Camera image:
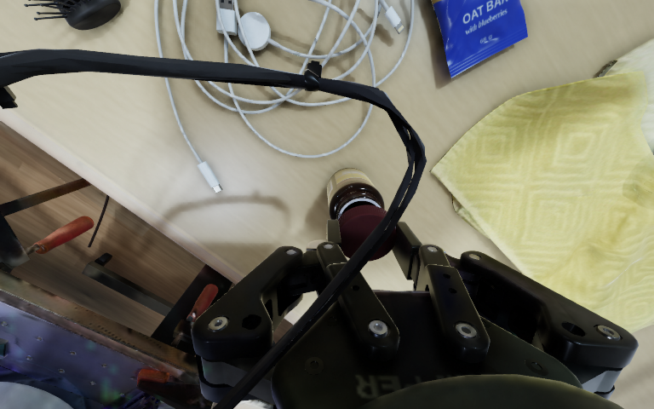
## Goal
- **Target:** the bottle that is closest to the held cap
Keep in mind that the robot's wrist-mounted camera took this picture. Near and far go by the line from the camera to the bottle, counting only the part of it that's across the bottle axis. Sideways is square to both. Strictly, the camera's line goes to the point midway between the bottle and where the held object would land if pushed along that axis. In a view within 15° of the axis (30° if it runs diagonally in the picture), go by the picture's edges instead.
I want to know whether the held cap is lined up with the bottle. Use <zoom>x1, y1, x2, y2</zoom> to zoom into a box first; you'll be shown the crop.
<zoom>330, 180, 440, 290</zoom>
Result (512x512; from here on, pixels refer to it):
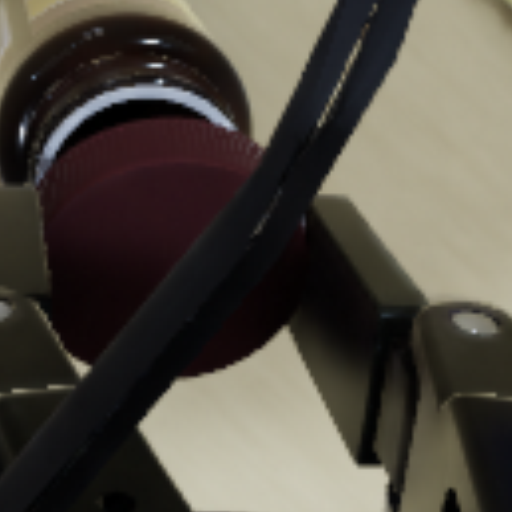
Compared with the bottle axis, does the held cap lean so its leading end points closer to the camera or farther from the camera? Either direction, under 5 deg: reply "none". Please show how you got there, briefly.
Leading end at [158, 233]
10 mm back along its center line: [168, 276]
If it were straight, that would be at [171, 264]
The difference has a component of 11.0 px farther from the camera
At about 6.24 px/mm, that's 11.0 / 6.24 = 1.8 mm
Its tail end leans asin(1.8 / 10) = 10° that way, so its leading end points closer to the camera
Answer: Closer
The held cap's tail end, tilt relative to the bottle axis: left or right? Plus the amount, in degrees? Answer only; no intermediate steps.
6 deg left
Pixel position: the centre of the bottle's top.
[143, 190]
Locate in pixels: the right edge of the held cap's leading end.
[294, 192]
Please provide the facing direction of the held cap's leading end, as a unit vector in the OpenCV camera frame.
[0.00, -0.53, 0.85]
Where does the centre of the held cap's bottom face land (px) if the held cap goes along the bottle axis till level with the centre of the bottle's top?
[142, 191]
